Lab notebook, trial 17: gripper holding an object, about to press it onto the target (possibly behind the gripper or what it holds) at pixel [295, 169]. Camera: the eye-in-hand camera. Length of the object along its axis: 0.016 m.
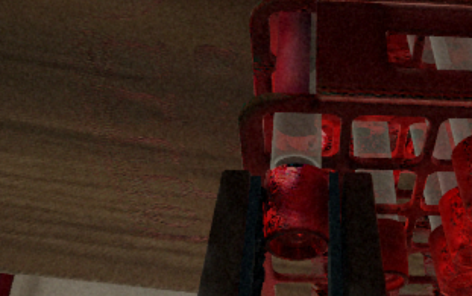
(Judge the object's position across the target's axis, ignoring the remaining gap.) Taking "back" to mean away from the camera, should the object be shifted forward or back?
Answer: back
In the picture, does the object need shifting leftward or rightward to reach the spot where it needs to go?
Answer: It needs shifting leftward.
